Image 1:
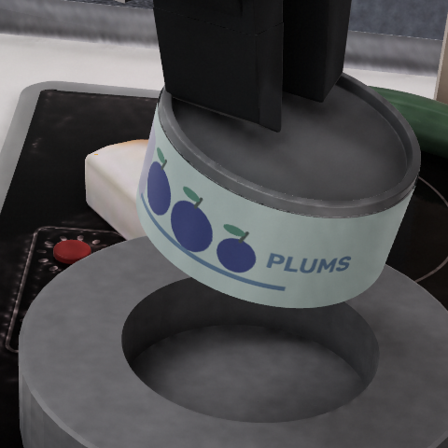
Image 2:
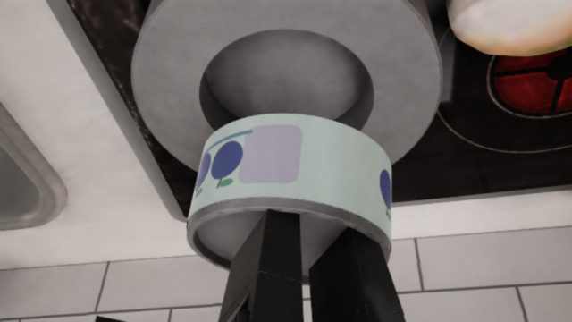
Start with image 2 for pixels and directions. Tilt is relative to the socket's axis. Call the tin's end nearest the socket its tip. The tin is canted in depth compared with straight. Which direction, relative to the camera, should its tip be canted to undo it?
Away from the camera
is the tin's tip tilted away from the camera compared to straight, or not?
no
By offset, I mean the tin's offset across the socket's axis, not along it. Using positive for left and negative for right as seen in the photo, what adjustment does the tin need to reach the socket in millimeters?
+3.9 mm
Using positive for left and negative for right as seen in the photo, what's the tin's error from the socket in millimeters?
-3.9 mm
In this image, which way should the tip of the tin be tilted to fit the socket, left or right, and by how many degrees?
Left, 5 degrees
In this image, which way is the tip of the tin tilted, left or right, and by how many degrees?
Right, 5 degrees
